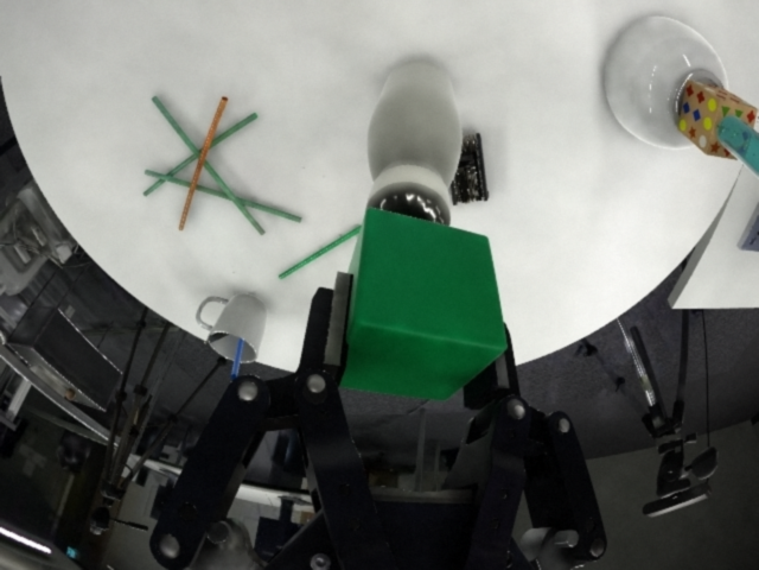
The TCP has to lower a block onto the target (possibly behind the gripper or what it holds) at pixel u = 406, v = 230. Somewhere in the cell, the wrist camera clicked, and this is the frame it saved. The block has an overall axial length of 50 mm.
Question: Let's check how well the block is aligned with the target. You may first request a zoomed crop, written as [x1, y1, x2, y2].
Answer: [270, 160, 560, 450]
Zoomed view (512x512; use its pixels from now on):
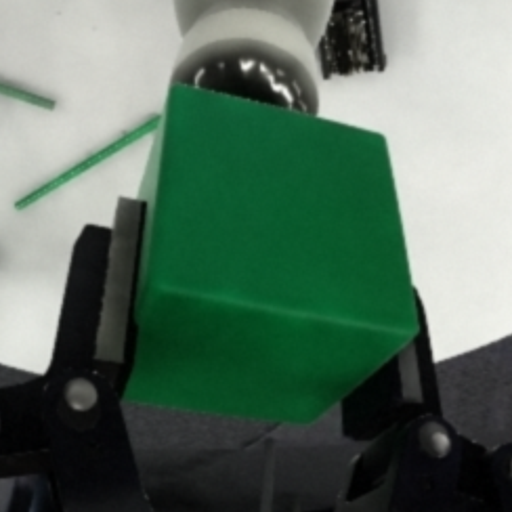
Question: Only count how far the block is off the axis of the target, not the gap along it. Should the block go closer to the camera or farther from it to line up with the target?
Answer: Farther
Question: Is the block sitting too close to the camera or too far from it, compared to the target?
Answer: Too close
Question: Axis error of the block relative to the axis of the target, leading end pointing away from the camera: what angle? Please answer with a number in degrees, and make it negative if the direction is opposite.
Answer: -6
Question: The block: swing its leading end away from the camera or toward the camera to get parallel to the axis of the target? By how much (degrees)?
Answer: Away, 6°
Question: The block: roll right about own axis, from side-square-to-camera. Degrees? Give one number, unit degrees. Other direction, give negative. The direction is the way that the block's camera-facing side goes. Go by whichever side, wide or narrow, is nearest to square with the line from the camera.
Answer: +18
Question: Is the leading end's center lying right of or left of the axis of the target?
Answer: Right
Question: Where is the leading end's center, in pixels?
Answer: (248, 179)
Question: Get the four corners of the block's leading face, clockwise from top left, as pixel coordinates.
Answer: (171, 77), (387, 131), (304, 254), (129, 220)
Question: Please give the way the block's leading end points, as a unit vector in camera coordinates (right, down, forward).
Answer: [0.05, -0.79, 0.61]
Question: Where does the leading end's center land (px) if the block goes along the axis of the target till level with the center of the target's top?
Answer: (253, 116)
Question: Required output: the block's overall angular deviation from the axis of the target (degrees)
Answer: 7°
